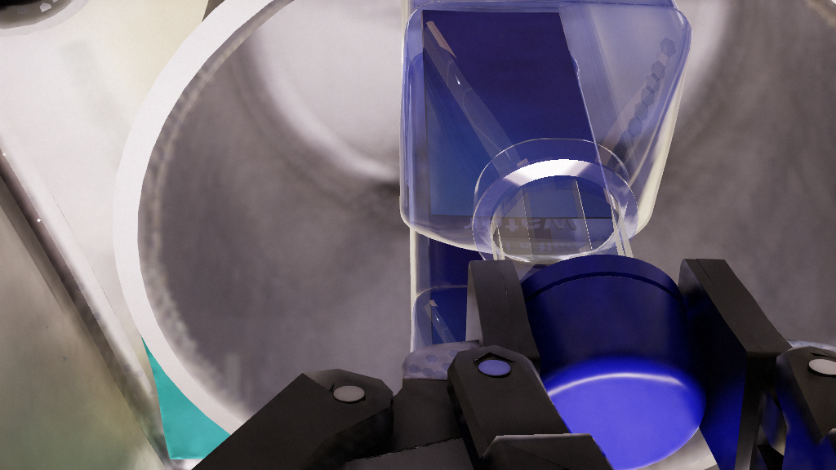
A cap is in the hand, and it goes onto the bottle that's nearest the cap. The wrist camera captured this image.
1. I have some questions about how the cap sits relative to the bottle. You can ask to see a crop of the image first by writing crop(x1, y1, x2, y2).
crop(420, 150, 740, 470)
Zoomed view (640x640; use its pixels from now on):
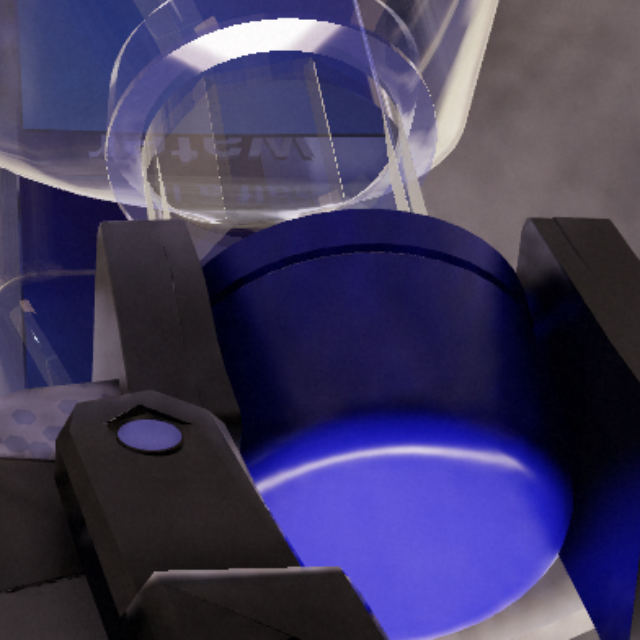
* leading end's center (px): (343,339)
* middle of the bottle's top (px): (300,304)
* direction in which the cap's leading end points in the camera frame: [-0.01, -0.68, 0.73]
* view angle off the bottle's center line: 45.3°
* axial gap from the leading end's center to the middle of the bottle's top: 5.2 mm
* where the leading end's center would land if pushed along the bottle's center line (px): (334,298)
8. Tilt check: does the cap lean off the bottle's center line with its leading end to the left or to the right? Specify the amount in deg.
right, 1.2°
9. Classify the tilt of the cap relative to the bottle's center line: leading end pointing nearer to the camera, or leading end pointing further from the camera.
nearer
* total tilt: 2.4°
